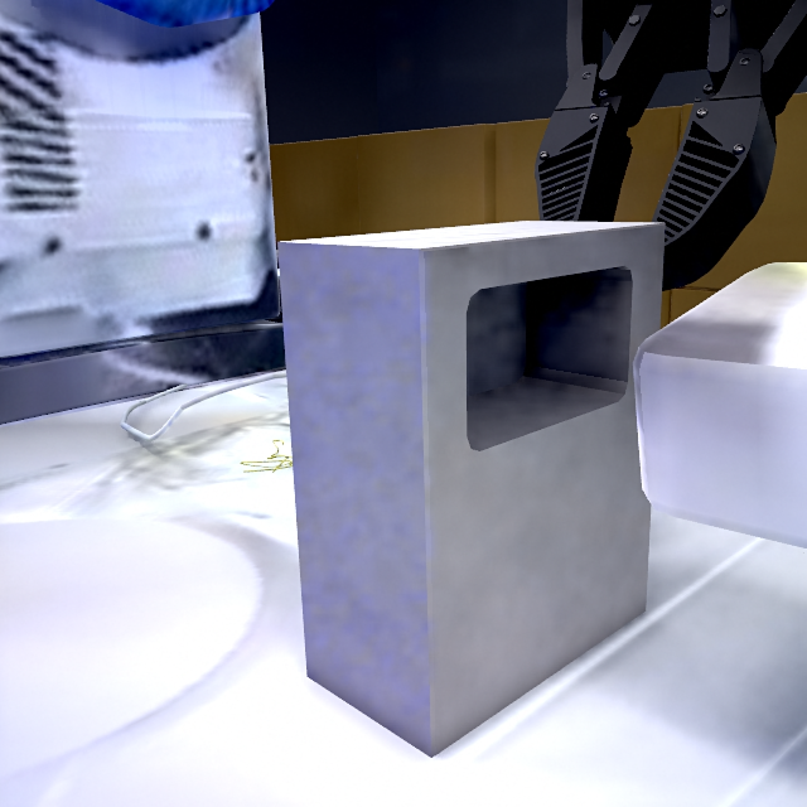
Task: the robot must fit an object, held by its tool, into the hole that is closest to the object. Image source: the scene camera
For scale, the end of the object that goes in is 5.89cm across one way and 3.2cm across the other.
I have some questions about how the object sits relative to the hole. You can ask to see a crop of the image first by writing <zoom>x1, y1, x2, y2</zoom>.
<zoom>340, 140, 770, 570</zoom>
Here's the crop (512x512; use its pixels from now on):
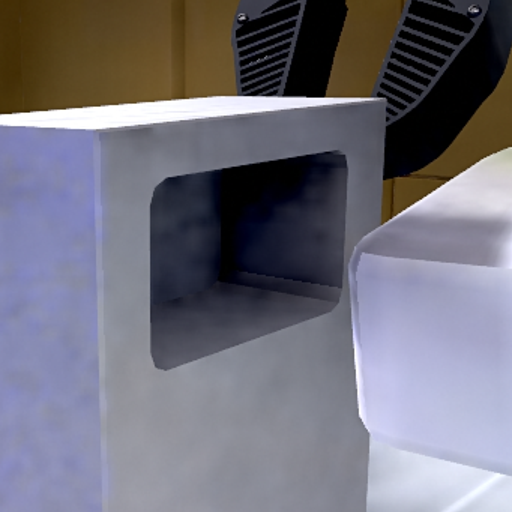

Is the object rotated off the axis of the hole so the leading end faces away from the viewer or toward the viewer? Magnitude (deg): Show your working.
If it were straight, the object would be seen about 64° from end-on
It's seen about 66° from end-on
Its back end leans 66 - 64 = 2° away from the viewer, so its leading end points toward the viewer
=> 2 deg toward

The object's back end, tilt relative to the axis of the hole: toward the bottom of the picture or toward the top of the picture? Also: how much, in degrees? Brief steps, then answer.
Leading end at (425,280)
10 mm back along its center line: (486,286)
If it were straight, that would be at (485,289)
The difference has a component of 2.8 px toward the top of the picture
At about 6.4 px/mm, that's 2.8 / 6.4 = 0.4 mm
Its back end leans asin(0.4 / 10) = 2° that way, so its leading end points toward the bottom of the picture
=> 2 deg up

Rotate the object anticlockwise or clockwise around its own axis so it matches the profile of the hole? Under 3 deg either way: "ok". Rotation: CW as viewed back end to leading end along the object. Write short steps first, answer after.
Across its leading end, its midline runs from (420,192) to (429,362)
Matched to the hole, that would run from (427,189) to (422,367)
So it's rolled about 10° anticlockwise
=> clockwise

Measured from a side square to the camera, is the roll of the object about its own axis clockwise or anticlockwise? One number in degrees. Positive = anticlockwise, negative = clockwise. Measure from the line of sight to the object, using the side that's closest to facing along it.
23

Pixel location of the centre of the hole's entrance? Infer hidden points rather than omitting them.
(258,252)

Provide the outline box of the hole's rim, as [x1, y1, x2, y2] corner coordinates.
[148, 148, 348, 376]

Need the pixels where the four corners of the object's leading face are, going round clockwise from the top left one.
(336,246), (488,149), (493,306), (352,431)

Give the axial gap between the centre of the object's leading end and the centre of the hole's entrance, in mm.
33.4

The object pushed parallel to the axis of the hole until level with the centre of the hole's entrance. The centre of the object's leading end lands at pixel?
(258,254)
